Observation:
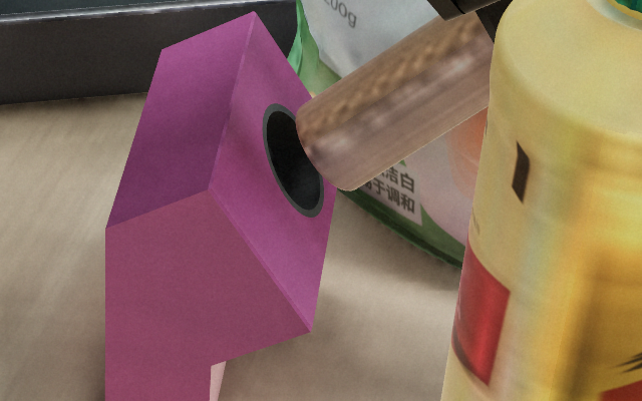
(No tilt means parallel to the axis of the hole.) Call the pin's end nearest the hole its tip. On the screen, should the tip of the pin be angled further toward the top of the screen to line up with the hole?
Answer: Yes
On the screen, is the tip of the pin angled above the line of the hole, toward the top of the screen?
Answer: No
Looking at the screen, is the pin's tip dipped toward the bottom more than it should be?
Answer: Yes
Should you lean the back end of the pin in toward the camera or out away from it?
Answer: away
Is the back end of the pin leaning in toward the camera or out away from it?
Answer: toward
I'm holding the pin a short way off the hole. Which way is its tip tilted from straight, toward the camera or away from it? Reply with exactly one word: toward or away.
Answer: away
